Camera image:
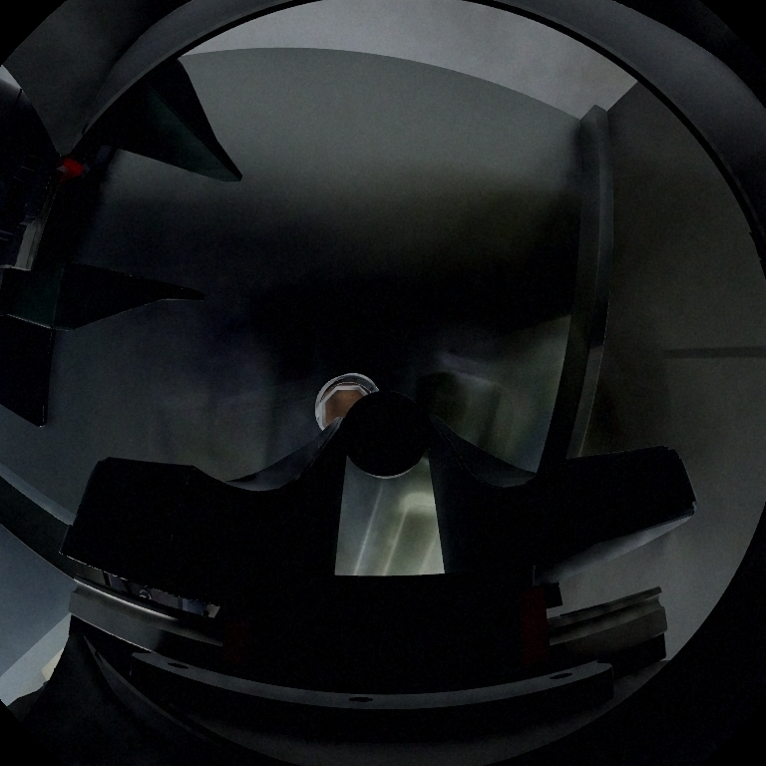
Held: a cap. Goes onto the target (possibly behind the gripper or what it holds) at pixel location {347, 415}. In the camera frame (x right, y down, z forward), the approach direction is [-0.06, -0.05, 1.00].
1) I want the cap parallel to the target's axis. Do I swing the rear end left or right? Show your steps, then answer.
Leading end at (386, 438)
10 mm back along its center line: (385, 435)
If it were straight, that would be at (387, 443)
The difference has a component of 2.1 px left
At about 2.3 px/mm, that's 2.1 / 2.3 = 0.9 mm
Its rear end leans asin(0.9 / 10) = 5° that way, so its leading end points right
Final answer: right
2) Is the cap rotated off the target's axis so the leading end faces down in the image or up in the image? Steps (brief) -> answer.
Leading end at (386, 438)
10 mm back along its center line: (385, 435)
If it were straight, that would be at (387, 443)
The difference has a component of 7.8 px up in the image
At about 2.25 px/mm, that's 7.8 / 2.25 = 3.5 mm
Its rear end leans asin(3.5 / 10) = 20° that way, so its leading end points down in the image
Final answer: down
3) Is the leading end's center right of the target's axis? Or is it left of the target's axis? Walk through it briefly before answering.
Leading end at (386, 438), target at (347, 415)
Gap along the axis ≈ 19.0 mm
Pushed straight on, it lands at (383, 431)
Its miss has a component of 36.1 px right
Scale that way ≈ 1.94 px/mm
Offset = 36.1 / 1.94 = 18.6 mm
Final answer: right
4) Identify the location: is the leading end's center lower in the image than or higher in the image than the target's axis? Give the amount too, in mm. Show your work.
Leading end at (386, 438), target at (347, 415)
Gap along the axis ≈ 19.0 mm
Pushed straight on, it lands at (383, 431)
Its miss has a component of 16.3 px down in the image
Scale that way ≈ 1.92 px/mm
Offset = 16.3 / 1.92 = 8.5 mm
Final answer: 8.5 mm lower
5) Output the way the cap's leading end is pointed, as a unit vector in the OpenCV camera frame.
[0.04, 0.31, 0.95]
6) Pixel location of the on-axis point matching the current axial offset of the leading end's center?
(345, 420)
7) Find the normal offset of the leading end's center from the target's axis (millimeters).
20.4
